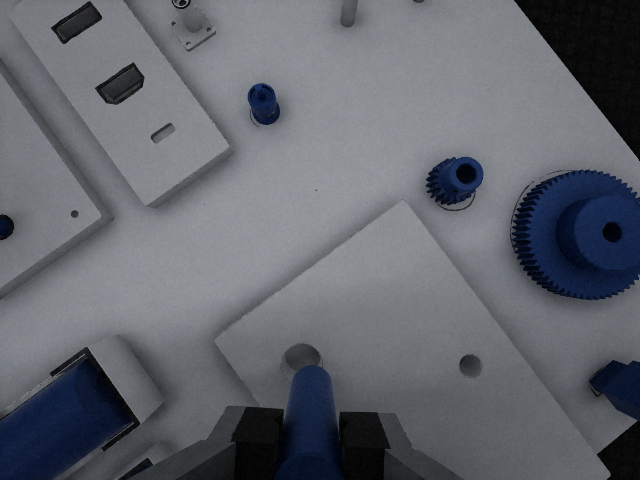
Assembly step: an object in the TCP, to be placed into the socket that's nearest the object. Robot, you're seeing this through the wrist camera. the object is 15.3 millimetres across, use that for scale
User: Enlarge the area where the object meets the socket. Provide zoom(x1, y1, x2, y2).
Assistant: zoom(220, 290, 410, 480)
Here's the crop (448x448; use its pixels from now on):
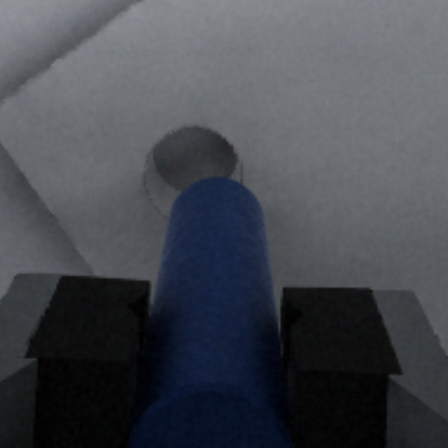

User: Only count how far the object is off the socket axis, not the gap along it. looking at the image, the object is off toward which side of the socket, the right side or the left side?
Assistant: the right side

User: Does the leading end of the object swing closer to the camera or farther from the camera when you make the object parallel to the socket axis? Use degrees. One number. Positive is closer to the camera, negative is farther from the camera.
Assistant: 0

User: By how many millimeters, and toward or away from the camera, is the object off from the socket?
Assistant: 1 mm away from the camera.
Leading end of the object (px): (216, 225)
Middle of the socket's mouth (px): (193, 176)
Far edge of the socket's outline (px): (189, 226)
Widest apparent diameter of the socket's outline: 99 px
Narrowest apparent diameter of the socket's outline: 96 px
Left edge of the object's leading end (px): (167, 222)
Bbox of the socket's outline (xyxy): [145, 127, 241, 225]
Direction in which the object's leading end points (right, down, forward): [-0.01, 0.05, 1.00]
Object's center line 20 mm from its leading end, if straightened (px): (215, 294)
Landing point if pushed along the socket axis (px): (217, 185)
